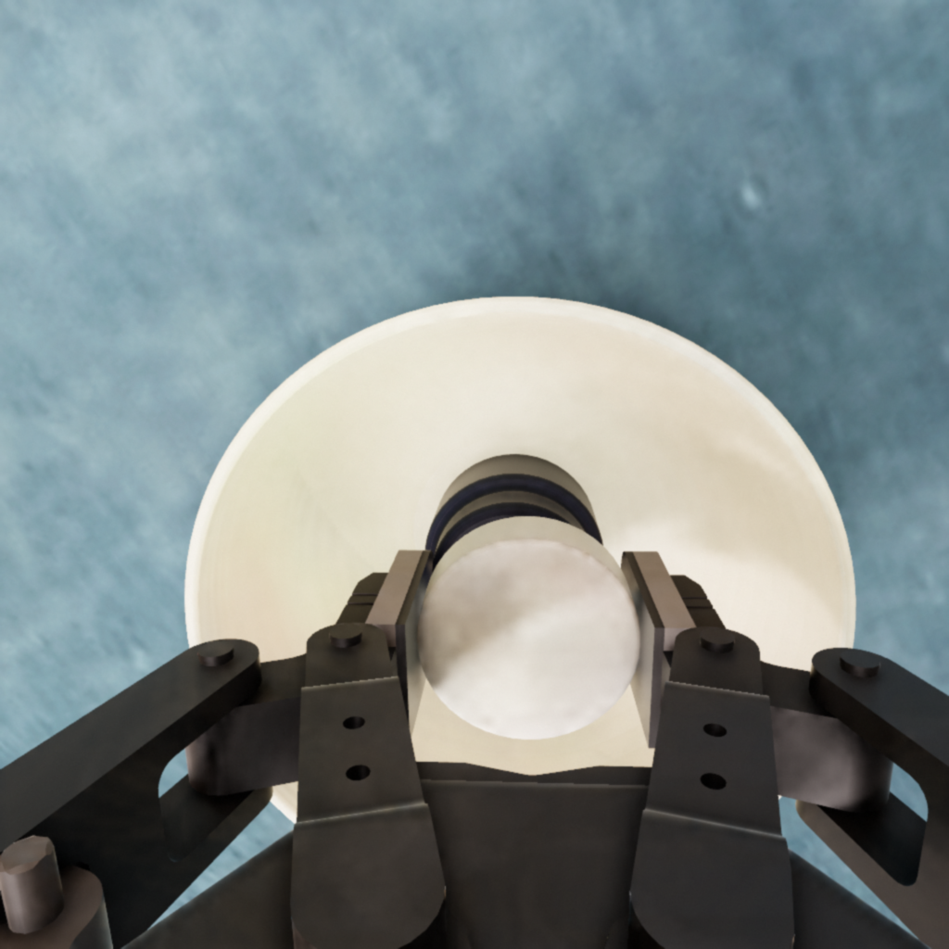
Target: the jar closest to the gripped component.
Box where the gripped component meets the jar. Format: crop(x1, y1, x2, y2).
crop(340, 350, 710, 720)
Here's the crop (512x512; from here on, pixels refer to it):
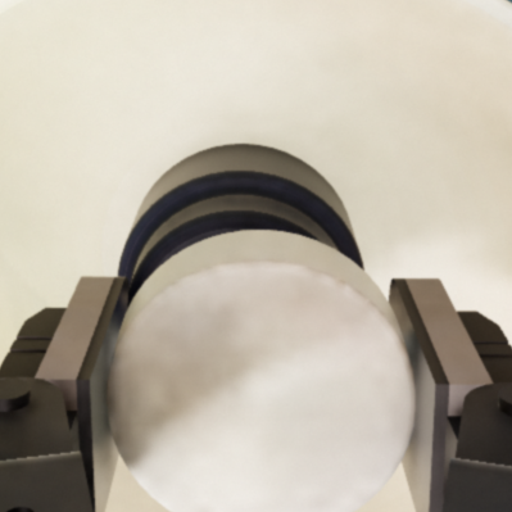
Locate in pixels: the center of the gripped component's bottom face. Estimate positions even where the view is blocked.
[259, 363]
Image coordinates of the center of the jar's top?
[239, 324]
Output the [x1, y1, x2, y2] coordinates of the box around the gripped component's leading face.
[117, 228, 403, 488]
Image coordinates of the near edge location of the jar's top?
[240, 215]
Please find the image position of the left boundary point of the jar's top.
[125, 322]
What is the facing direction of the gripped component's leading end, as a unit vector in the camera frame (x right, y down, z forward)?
[0.06, -0.27, 0.96]
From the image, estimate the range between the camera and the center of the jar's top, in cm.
15.8 cm
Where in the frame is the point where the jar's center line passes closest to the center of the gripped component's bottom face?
[238, 353]
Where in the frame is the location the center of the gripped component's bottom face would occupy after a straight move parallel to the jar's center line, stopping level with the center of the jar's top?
[258, 333]
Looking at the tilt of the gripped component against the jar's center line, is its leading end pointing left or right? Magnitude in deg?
0°
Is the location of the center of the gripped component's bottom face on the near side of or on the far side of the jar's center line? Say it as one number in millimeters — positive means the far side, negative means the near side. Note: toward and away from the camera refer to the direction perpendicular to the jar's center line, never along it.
1.4
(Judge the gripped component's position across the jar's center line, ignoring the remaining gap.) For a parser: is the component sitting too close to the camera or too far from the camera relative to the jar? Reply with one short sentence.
It is too far from the camera.
